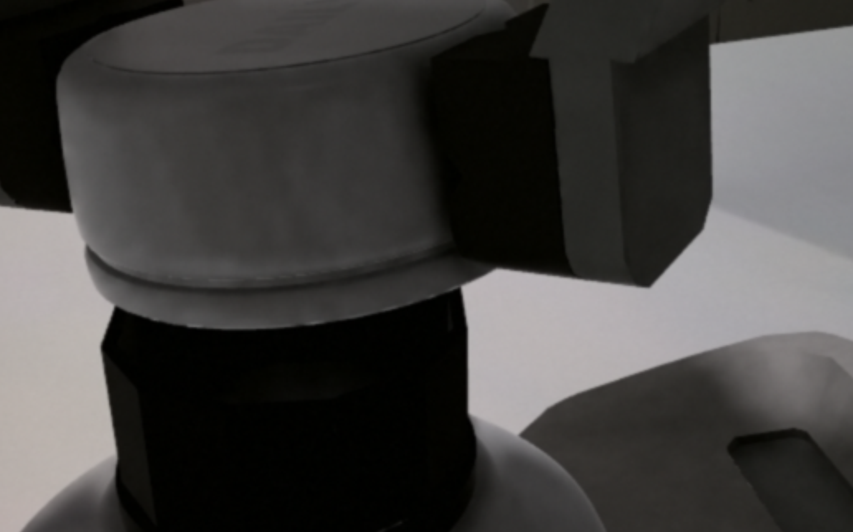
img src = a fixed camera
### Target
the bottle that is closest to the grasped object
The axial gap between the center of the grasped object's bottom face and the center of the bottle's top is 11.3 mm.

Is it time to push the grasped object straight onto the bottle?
Not yet. Swing the grasped object's top 6 deg right and 5 deg toward the camera, pivoting on its lower end. Shift the grasped object 3.9 mm left and 5.7 mm away from the camera. Then slide it straight on.
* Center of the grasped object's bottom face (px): (327, 230)
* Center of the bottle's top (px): (290, 314)
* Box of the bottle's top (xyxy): [102, 238, 467, 412]
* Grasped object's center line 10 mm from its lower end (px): (309, 123)
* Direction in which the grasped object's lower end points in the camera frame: [0.08, 0.92, 0.39]
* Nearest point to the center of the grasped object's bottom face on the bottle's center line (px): (282, 207)
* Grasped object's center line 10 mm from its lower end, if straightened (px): (320, 125)
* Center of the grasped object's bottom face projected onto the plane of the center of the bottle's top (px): (333, 340)
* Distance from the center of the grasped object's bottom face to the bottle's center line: 6.9 mm
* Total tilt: 7 deg
